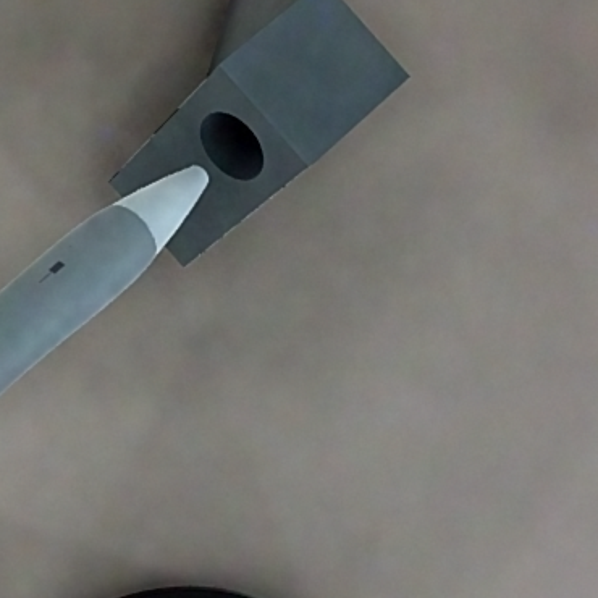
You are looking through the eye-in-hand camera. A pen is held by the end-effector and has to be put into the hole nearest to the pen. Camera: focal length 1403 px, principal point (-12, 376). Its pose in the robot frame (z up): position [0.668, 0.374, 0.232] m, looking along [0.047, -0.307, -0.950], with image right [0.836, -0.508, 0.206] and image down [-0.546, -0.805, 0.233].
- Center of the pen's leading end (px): (200, 174)
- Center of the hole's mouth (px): (231, 146)
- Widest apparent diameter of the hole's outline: 79 px
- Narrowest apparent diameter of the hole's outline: 50 px
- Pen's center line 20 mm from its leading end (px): (108, 251)
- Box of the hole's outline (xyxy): [200, 112, 263, 180]
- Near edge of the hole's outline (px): (251, 129)
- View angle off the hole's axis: 52°
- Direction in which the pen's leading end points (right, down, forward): [0.69, -0.59, 0.42]
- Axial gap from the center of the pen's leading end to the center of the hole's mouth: 5.1 mm
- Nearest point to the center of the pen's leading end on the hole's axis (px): (209, 165)
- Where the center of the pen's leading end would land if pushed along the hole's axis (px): (222, 156)

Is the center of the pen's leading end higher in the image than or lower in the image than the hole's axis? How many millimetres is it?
0.2 mm lower

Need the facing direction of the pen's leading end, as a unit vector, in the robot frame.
[0.92, -0.01, -0.39]

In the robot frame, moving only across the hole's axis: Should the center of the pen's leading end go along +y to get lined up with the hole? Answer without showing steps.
Yes

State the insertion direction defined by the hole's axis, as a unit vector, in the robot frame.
[0.92, 0.00, -0.40]

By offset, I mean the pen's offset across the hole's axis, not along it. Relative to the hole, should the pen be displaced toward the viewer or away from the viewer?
Toward the viewer

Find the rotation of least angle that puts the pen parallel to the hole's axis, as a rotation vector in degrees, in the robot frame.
[0, 0, 0]
